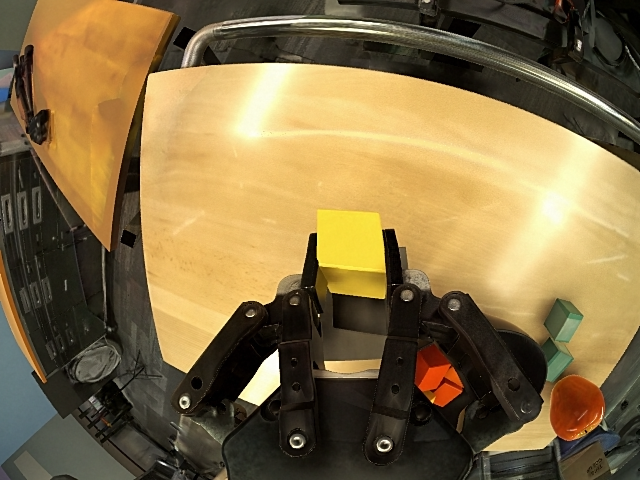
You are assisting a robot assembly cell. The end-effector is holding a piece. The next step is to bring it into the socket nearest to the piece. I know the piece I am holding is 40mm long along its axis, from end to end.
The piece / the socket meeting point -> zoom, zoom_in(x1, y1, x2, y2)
zoom_in(270, 130, 490, 350)
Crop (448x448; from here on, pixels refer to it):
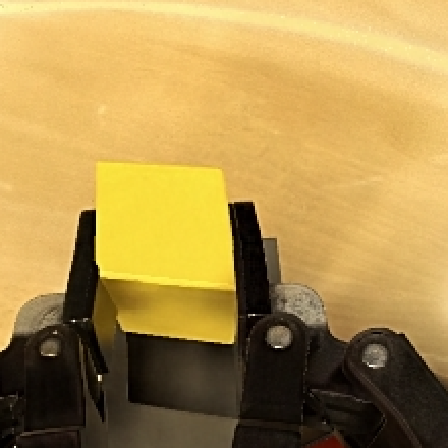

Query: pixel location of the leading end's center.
(174, 286)

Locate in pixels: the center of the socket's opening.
(184, 353)

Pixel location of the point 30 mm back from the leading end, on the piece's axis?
(165, 238)

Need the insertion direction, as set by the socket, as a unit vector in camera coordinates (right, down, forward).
[0.07, 0.41, 0.91]

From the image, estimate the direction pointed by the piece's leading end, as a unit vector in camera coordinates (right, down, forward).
[0.19, 0.49, 0.85]

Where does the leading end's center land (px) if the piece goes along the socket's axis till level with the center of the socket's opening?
(173, 292)

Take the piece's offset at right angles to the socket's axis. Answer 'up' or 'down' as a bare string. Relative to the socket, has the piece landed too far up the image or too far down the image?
up

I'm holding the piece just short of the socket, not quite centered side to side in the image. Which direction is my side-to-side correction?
Rightward.

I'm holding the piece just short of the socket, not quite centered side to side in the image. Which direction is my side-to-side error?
Leftward.

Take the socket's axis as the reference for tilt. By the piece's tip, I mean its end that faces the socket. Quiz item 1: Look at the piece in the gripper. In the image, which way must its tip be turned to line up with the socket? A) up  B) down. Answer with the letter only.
A

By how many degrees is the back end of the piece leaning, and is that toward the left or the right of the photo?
7°, toward the left.

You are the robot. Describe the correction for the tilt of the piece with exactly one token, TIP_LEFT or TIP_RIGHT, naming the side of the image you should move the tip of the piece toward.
TIP_LEFT
